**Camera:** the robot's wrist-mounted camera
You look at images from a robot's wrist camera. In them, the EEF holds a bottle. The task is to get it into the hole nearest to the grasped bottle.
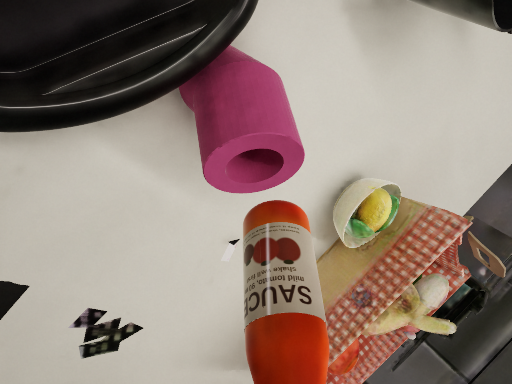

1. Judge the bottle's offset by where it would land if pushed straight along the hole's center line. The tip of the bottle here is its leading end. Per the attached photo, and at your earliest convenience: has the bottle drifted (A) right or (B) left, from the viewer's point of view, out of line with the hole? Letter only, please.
A
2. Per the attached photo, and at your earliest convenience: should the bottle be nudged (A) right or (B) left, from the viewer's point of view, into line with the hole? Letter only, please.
B
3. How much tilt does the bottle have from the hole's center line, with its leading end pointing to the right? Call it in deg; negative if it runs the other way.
+6.7
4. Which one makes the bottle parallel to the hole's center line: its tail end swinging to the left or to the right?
right
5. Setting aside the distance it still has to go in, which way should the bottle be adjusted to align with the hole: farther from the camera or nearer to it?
Farther
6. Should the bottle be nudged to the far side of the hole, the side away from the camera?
Yes
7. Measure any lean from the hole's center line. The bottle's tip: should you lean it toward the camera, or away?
toward
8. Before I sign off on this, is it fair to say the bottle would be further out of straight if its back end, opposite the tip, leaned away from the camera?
No
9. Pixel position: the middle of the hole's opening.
x=254, y=167
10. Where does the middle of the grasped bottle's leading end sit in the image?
x=274, y=215
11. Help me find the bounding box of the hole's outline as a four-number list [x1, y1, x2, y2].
[225, 148, 283, 183]
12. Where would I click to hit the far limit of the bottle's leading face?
x=277, y=231
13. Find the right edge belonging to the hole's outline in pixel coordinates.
x=283, y=160
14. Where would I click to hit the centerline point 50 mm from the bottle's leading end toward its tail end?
x=284, y=325
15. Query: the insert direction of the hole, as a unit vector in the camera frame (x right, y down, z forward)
[-0.19, -0.85, 0.49]
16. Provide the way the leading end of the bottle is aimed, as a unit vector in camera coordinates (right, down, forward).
[-0.04, -0.74, 0.67]
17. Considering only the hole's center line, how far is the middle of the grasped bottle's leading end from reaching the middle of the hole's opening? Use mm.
34 mm
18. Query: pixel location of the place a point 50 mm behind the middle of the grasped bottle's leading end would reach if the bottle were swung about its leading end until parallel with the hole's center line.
x=302, y=331
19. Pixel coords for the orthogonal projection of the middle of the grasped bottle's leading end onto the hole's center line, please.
x=268, y=226
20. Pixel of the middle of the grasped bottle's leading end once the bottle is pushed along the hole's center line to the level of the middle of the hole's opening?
x=259, y=154
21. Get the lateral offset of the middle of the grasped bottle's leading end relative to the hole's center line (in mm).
11 mm
